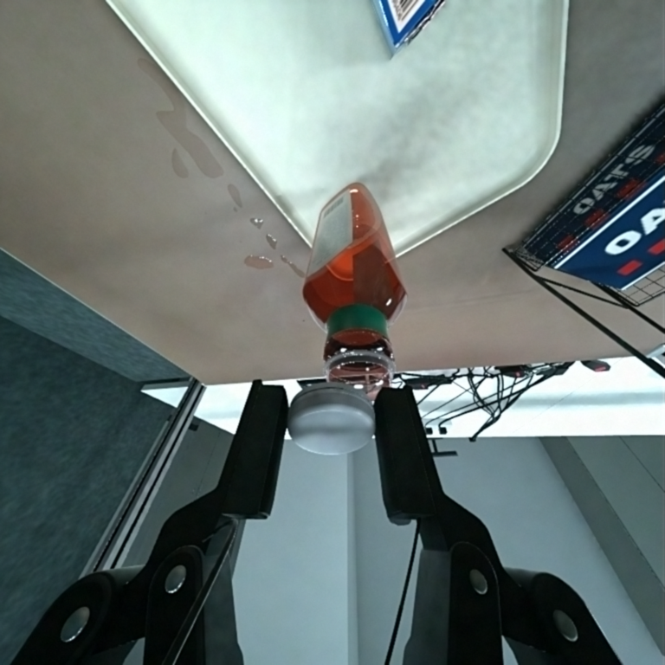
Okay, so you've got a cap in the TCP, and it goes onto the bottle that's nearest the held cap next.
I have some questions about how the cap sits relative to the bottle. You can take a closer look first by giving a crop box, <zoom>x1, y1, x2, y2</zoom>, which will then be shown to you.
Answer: <zoom>230, 330, 440, 540</zoom>
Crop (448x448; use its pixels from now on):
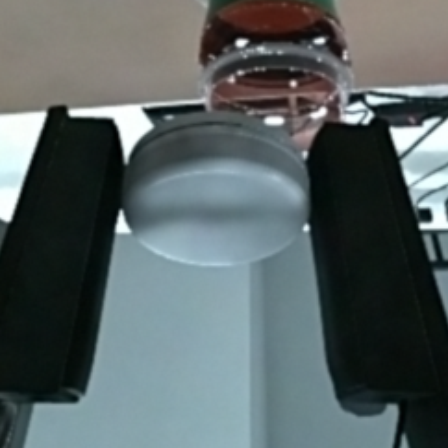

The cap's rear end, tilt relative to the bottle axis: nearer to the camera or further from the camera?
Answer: nearer

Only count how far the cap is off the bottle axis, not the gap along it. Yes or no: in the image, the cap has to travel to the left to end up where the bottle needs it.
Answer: No

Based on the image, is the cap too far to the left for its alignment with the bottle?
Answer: Yes

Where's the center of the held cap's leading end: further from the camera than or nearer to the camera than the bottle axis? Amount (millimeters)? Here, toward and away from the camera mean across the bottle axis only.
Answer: 5.2 mm nearer

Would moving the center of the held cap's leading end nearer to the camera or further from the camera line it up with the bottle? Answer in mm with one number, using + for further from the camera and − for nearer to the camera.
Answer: 5.2
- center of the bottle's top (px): [276, 141]
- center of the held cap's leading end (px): [216, 171]
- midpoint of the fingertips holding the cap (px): [216, 124]
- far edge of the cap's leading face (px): [220, 219]
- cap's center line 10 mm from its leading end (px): [216, 213]
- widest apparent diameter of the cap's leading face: 178 px
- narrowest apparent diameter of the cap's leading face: 109 px
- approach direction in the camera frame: [0.04, -0.76, 0.65]
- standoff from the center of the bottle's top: 9.6 mm
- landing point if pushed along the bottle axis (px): [218, 131]
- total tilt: 16 degrees
